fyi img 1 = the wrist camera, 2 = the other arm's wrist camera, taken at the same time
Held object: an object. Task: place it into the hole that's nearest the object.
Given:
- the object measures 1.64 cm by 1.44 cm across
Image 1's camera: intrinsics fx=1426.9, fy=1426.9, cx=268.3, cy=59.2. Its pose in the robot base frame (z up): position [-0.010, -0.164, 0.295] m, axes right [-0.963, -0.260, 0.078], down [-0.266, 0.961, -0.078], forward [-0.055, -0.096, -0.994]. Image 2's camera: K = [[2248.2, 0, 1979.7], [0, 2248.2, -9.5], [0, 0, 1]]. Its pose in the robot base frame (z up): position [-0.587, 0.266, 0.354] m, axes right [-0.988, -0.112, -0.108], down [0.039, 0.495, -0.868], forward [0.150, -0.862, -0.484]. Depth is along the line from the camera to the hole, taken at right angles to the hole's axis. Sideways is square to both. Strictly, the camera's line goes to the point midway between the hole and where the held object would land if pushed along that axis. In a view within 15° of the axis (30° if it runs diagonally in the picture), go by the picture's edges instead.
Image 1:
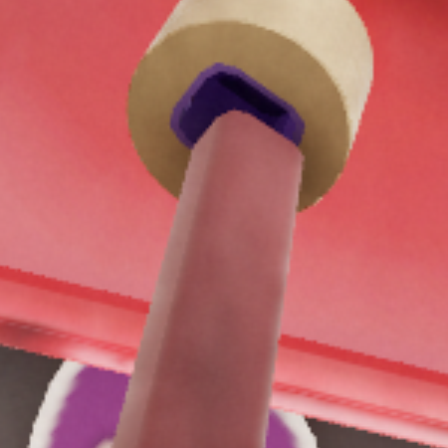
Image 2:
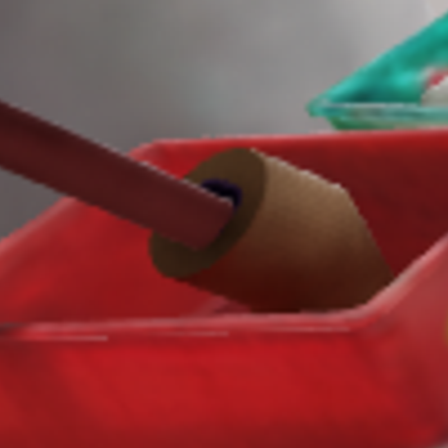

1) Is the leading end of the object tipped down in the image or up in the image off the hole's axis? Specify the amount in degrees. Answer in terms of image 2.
2° down
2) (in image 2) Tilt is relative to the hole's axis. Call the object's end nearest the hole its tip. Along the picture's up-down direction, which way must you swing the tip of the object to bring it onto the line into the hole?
Upward
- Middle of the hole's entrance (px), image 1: (236, 125)
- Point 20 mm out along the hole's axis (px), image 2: (135, 183)
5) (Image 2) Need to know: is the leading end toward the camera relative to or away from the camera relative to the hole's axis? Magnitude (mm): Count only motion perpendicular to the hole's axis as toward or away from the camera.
4 mm toward
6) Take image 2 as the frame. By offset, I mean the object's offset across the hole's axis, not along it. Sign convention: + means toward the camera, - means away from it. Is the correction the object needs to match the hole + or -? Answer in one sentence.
The correction is -.
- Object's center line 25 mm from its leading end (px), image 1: (228, 245)
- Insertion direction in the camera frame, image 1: [0.20, -0.42, 0.89]
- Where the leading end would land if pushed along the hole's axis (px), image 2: (211, 223)
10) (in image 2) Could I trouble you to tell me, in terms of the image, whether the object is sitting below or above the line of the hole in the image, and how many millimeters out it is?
Below, 2 mm
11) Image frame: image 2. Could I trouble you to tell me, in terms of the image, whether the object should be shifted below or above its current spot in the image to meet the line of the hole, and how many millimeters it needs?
Above, 2 mm
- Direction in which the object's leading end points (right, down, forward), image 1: [0.09, -0.45, 0.89]
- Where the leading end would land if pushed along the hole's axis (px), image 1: (250, 150)
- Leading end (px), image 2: (201, 219)
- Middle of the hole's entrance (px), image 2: (207, 211)
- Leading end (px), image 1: (246, 158)
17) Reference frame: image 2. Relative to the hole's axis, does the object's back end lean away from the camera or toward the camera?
Toward
